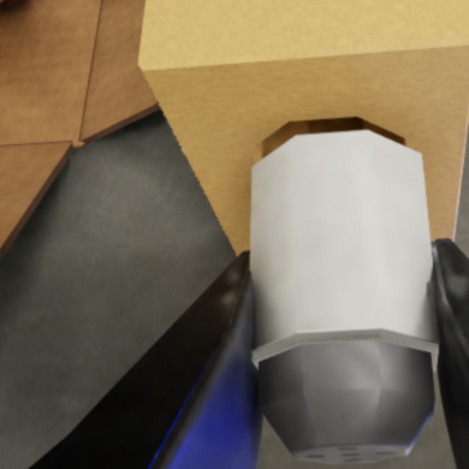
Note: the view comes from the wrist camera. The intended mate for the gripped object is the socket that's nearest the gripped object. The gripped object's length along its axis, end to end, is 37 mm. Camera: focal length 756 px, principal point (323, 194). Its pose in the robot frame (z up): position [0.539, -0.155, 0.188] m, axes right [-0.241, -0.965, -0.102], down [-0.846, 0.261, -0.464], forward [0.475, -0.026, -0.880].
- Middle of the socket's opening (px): (330, 160)
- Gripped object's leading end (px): (338, 173)
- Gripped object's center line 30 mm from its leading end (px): (347, 394)
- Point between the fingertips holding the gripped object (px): (345, 275)
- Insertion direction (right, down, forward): [-0.02, -0.88, 0.47]
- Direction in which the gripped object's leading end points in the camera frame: [-0.03, -0.88, 0.47]
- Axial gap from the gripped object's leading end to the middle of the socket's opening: 7 mm
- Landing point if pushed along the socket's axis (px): (337, 128)
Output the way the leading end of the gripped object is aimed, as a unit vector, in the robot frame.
[0.98, -0.22, 0.00]
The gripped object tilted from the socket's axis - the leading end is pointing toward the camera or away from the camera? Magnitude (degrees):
0 degrees
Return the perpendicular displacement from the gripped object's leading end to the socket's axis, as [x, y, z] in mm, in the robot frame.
[0.4, 1.8, -9.0]
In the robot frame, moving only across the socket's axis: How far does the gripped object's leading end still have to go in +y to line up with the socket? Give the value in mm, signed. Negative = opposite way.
2
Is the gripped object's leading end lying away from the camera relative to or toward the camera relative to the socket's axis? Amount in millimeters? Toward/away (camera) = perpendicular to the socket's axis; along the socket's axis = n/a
Toward, 9 mm
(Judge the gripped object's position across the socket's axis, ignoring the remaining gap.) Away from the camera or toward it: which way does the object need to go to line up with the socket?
away
